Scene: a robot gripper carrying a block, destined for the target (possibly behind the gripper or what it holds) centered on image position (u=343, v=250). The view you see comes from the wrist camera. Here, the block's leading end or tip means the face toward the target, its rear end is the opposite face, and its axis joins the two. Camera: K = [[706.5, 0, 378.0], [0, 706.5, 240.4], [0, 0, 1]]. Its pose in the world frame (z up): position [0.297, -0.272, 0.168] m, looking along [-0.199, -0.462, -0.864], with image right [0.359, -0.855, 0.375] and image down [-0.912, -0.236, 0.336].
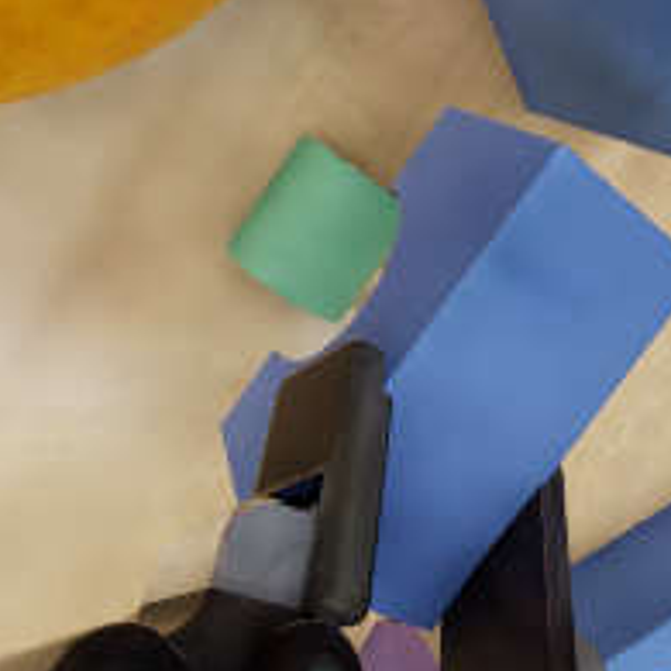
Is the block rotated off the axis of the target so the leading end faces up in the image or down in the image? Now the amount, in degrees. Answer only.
2° down

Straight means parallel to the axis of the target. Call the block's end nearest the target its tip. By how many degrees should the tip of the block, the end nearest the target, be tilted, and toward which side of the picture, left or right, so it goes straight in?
3° to the left

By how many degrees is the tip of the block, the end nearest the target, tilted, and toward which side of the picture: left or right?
3° to the right
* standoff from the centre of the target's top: 34.4 mm
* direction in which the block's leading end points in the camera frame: [-0.33, -0.31, 0.89]
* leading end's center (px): [401, 311]
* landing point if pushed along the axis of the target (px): [343, 250]

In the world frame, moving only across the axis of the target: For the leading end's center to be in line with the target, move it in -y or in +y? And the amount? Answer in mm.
0.1 mm +y

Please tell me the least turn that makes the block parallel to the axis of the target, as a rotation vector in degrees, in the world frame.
[3, 0, 0]

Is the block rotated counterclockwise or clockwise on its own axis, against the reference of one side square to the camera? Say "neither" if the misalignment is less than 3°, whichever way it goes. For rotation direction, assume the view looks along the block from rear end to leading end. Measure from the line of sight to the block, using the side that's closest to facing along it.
counterclockwise

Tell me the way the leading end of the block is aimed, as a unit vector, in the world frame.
[-0.01, -0.06, -1.00]
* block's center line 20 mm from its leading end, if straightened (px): [447, 359]
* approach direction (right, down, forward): [-0.37, -0.34, 0.86]
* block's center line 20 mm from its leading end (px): [442, 357]
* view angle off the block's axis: 32°
